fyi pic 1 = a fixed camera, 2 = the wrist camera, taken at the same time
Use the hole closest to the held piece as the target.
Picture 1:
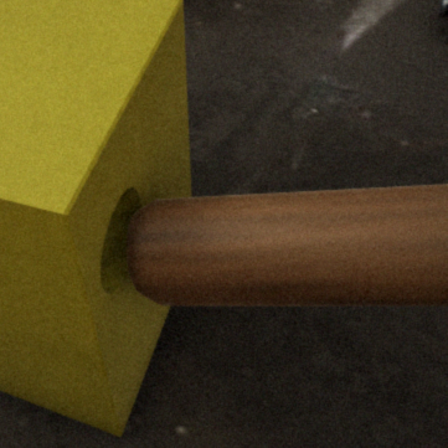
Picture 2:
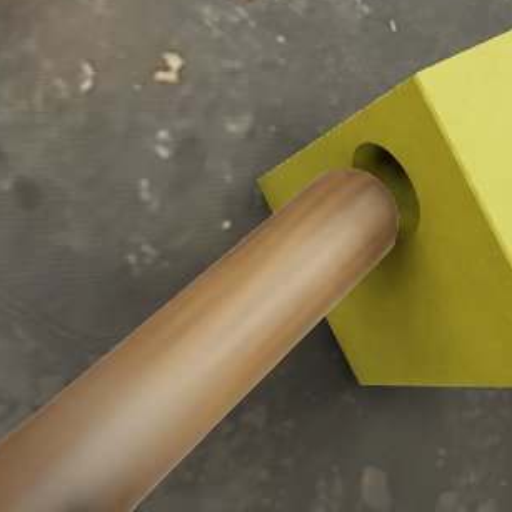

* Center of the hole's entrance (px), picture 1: (121, 240)

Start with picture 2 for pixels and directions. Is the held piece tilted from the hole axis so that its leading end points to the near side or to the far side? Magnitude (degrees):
11° to the far side

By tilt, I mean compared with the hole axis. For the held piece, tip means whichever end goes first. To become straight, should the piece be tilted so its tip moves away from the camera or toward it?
It should be tilted so its tip moves toward the camera.
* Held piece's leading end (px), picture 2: (366, 201)
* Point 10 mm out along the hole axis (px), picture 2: (348, 210)

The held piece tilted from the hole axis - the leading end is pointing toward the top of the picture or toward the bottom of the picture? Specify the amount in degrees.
11° up

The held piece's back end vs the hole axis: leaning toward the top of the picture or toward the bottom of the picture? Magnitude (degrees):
11° down
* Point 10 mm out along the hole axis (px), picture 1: (167, 252)
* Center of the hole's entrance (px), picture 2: (384, 190)
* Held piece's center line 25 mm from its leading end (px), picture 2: (294, 267)
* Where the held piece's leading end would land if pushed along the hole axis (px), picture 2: (378, 195)
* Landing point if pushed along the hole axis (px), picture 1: (123, 248)

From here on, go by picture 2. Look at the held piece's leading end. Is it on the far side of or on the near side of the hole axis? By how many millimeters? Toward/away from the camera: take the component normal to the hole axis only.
3.3 mm to the far side

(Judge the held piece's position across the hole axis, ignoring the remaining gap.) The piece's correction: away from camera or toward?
Toward the camera.
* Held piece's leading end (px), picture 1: (138, 252)
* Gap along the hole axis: 3.3 mm

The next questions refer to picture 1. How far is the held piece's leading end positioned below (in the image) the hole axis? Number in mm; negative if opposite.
+1.5

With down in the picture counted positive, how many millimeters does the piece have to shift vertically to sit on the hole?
-1.5 mm
